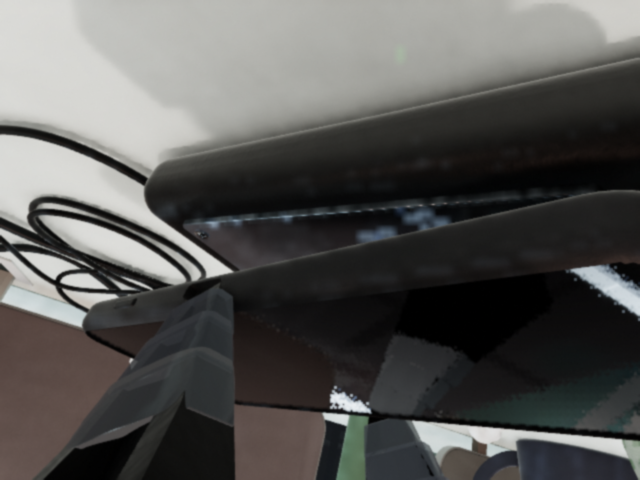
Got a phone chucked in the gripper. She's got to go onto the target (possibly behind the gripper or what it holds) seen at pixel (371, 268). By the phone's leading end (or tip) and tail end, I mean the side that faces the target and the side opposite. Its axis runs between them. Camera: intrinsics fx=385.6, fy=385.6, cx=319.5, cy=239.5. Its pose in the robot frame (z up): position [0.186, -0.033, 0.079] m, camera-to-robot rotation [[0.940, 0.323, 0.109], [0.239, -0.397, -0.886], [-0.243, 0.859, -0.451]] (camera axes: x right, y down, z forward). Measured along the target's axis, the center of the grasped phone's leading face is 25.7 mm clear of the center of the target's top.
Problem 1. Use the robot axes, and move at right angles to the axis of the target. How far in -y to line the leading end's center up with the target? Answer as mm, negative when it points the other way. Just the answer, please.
-2.4

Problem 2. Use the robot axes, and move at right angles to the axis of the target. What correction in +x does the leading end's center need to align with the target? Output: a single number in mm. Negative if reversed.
8.6

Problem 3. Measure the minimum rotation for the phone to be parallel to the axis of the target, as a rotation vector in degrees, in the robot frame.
[8, 1, 0]

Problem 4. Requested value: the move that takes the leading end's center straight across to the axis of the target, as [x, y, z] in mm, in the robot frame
[8.6, 2.4, 0.0]

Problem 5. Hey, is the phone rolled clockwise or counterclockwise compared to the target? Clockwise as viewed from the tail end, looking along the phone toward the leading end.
counterclockwise

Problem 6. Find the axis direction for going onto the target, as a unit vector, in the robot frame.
[0.00, 0.00, -1.00]

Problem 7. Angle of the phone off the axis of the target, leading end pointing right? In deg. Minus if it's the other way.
0

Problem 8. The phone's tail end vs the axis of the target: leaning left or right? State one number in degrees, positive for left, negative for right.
0

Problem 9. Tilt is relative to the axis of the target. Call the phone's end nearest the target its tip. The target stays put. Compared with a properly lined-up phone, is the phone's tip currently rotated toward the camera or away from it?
The tip is rotated 8° away from the camera.

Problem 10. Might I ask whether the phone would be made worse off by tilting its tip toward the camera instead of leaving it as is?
No

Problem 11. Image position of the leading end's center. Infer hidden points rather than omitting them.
(326, 338)

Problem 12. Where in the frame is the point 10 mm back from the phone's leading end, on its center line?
(318, 370)

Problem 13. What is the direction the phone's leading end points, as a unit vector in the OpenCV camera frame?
[0.23, -0.79, 0.57]

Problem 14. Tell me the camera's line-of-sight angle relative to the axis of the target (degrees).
65 deg

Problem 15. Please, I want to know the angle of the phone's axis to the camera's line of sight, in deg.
69 deg

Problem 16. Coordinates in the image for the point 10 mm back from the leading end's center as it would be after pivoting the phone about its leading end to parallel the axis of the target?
(318, 371)

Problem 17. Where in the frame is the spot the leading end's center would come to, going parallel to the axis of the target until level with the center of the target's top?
(344, 262)
